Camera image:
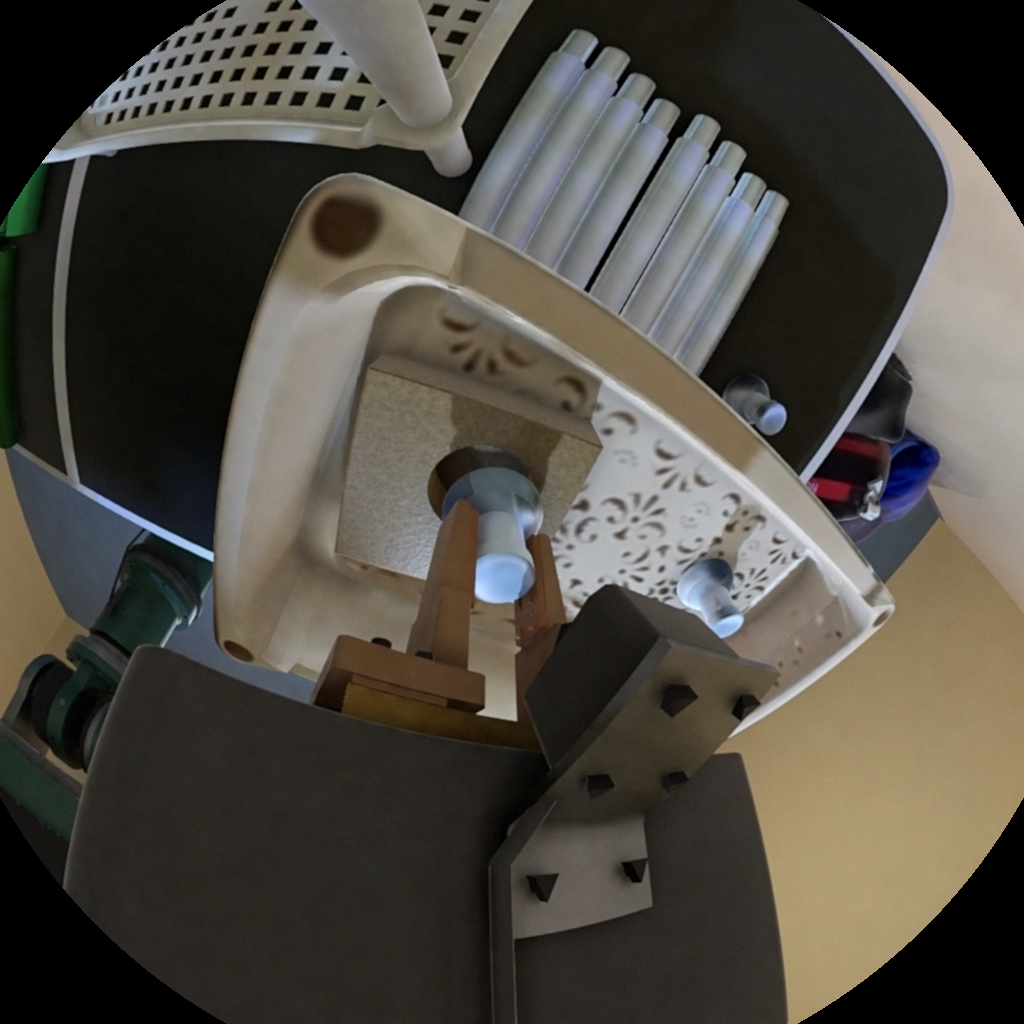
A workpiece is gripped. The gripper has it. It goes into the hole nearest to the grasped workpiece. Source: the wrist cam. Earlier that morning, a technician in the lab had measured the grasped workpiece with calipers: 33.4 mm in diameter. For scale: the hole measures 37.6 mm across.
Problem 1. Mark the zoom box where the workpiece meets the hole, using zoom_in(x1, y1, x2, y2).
zoom_in(370, 360, 600, 590)
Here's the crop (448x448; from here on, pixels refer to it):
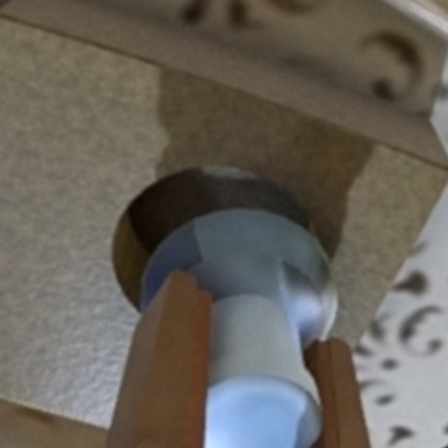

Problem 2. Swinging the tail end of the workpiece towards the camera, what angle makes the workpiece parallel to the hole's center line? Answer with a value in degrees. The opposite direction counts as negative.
-1

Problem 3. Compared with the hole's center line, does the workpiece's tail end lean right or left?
right

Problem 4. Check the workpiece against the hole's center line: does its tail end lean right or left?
right

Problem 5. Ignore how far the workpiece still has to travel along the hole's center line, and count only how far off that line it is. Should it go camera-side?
Yes.
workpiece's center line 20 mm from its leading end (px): (246, 367)
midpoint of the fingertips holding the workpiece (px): (244, 337)
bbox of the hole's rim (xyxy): [111, 165, 319, 343]
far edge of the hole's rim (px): (211, 343)
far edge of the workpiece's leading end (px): (233, 368)
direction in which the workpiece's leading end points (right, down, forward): [-0.11, -0.57, 0.82]
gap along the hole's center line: 7 mm
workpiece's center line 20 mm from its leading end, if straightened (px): (236, 368)
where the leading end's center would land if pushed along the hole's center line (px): (238, 271)
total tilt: 5 degrees
